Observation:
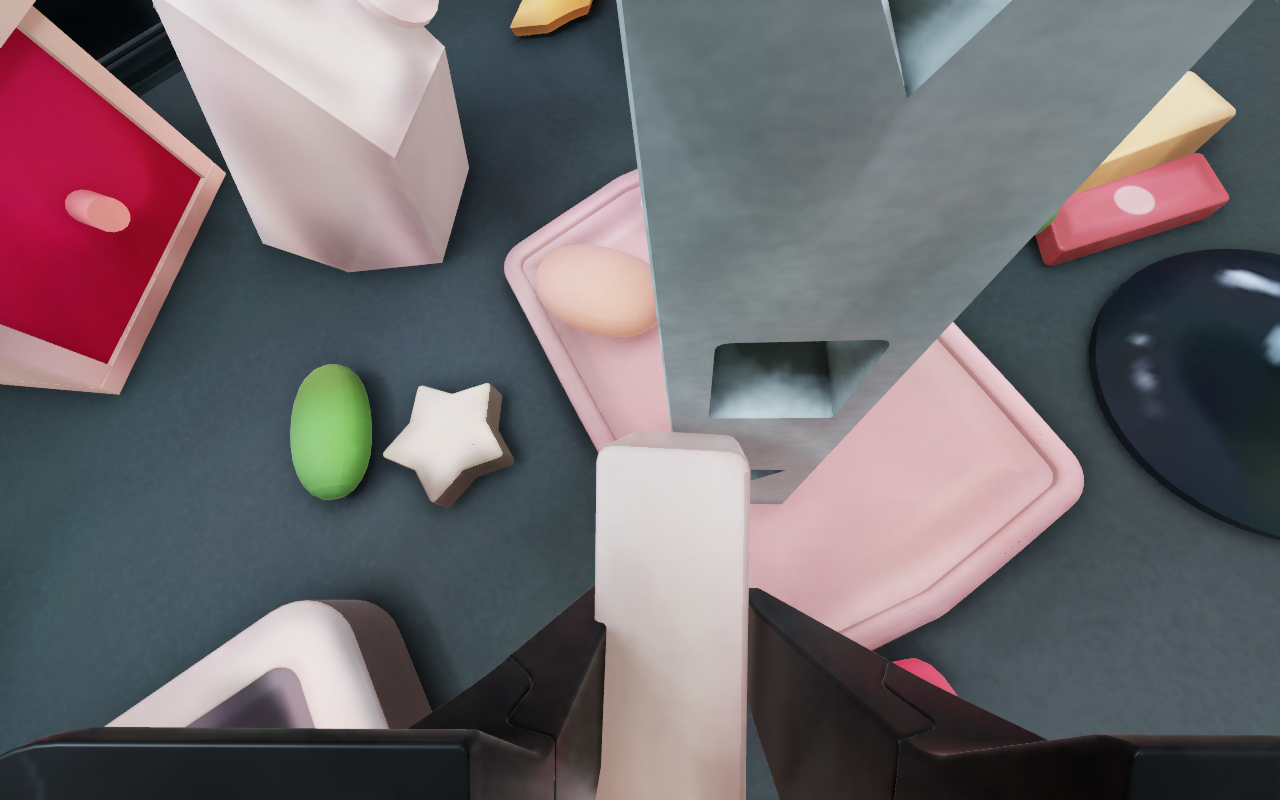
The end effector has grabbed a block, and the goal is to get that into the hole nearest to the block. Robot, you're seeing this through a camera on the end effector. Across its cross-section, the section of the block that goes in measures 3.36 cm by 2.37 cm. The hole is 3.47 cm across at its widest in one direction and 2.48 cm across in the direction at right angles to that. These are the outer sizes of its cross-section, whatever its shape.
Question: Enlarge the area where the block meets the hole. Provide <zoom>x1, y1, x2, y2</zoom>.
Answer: <zoom>450, 90, 1160, 800</zoom>
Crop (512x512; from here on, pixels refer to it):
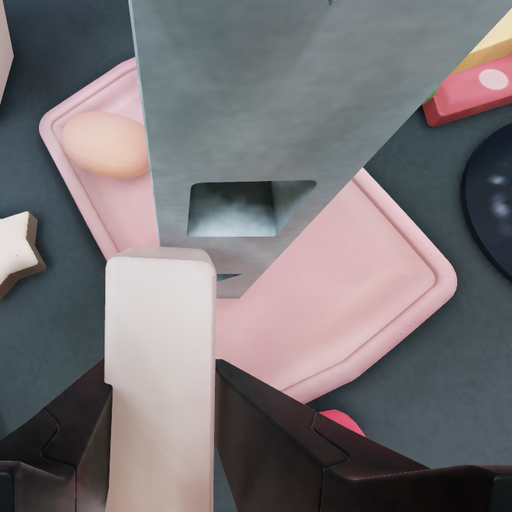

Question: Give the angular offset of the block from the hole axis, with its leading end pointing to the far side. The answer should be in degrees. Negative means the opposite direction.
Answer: -22

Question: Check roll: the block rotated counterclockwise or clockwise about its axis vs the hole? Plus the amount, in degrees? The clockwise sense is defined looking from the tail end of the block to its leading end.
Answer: Counterclockwise, 2°

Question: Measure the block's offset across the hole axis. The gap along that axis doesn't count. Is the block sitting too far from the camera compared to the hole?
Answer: Yes

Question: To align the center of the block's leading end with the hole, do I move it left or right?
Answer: Right

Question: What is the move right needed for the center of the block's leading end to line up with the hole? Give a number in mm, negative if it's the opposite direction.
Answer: 18.5

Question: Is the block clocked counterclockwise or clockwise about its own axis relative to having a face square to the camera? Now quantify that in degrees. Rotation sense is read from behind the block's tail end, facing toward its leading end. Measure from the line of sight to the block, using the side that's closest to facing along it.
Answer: Counterclockwise, 4°

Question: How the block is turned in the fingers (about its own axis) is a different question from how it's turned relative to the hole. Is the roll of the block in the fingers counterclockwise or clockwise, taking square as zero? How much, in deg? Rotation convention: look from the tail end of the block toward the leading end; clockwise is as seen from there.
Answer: Counterclockwise, 10°

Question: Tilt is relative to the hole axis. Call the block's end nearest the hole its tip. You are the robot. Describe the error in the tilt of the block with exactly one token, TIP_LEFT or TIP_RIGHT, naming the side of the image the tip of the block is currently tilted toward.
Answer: TIP_RIGHT

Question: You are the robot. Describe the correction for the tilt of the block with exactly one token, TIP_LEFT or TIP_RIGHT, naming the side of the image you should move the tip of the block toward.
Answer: TIP_LEFT

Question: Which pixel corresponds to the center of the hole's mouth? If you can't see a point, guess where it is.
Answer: [240, 213]

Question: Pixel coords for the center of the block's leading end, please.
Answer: [164, 250]

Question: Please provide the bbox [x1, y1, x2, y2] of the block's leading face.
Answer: [104, 244, 214, 259]

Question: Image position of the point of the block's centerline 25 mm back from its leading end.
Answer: [162, 350]

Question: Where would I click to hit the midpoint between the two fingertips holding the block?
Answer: [154, 378]

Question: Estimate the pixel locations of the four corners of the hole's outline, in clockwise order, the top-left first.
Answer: [191, 181], [320, 180], [276, 237], [186, 236]

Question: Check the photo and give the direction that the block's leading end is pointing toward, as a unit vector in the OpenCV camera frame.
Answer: [0.02, -1.00, -0.02]

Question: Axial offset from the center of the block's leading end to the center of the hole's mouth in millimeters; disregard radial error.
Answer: 7.8 mm

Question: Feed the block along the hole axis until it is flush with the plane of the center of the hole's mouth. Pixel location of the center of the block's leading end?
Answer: [164, 220]
